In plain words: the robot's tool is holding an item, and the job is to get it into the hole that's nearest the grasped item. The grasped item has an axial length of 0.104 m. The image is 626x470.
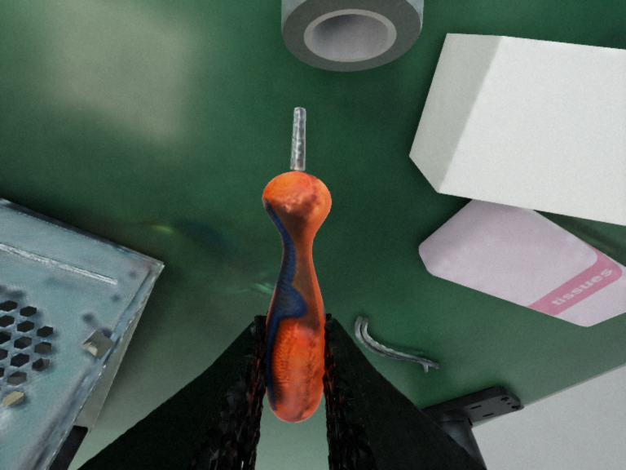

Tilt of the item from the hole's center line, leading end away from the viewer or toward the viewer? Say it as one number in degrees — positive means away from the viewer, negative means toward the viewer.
-10
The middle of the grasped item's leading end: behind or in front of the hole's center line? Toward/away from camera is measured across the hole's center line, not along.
In front
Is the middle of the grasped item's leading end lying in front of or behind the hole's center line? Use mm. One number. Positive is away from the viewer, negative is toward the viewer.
-6.2
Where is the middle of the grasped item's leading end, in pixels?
[299, 107]
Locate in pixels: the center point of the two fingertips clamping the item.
[296, 329]
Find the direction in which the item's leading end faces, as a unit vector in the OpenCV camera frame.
[0.04, -0.96, -0.29]
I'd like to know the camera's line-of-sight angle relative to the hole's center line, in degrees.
61
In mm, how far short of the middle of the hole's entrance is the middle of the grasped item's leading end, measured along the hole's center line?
20.2 mm
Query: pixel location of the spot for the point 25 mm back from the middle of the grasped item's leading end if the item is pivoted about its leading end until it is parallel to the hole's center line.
[298, 202]
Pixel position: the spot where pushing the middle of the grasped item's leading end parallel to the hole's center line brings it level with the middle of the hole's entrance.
[301, 24]
